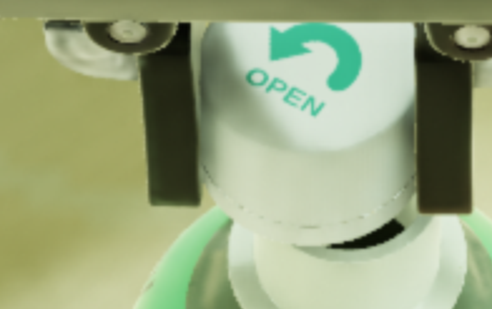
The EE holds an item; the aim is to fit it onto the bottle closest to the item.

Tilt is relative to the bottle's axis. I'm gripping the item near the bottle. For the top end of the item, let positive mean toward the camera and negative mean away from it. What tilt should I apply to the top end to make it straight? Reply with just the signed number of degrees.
4
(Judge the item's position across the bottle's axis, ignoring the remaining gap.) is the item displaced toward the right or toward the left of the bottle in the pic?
toward the left
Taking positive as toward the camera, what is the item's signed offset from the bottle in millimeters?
-3.8 mm
